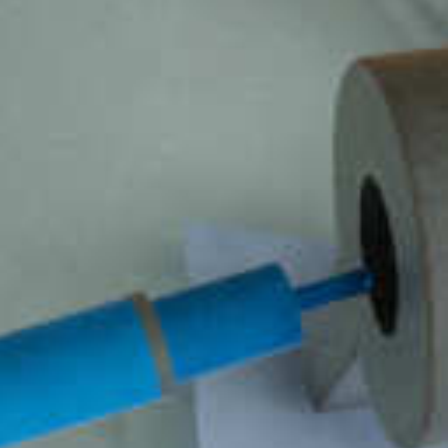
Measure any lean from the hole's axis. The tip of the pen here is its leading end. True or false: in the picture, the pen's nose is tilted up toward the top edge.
True
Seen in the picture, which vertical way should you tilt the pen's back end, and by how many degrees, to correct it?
Up, 9.6°
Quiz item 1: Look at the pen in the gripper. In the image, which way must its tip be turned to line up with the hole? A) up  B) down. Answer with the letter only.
B
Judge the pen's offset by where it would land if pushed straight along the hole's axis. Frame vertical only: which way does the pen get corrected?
Toward the top
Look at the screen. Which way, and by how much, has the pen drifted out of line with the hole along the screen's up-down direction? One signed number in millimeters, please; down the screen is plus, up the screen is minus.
+2.1 mm
